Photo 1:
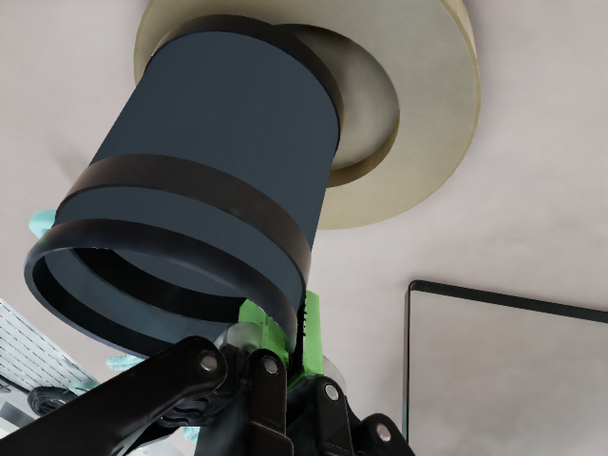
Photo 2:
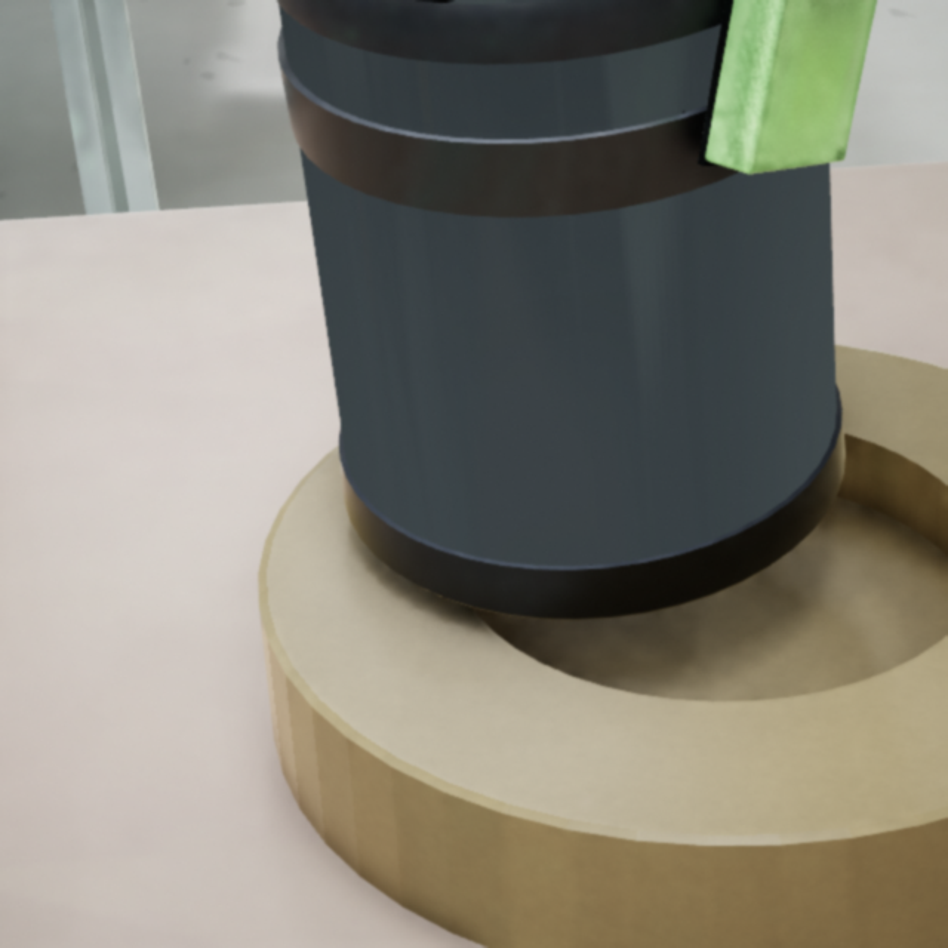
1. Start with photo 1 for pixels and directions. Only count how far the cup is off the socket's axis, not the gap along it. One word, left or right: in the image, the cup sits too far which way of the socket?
left
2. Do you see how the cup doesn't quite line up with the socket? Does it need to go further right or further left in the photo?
It needs to go further right.
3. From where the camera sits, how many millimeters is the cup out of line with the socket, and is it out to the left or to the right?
22.8 mm, to the left
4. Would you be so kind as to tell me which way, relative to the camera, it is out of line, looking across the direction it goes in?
Toward the camera
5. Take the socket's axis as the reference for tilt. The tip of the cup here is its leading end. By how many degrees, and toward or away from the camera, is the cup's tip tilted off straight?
5.2 degrees, toward the camera.
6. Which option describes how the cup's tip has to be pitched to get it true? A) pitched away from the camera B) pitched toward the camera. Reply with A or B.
A
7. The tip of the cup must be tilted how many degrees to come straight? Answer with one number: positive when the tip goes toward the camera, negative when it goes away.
-5.2°
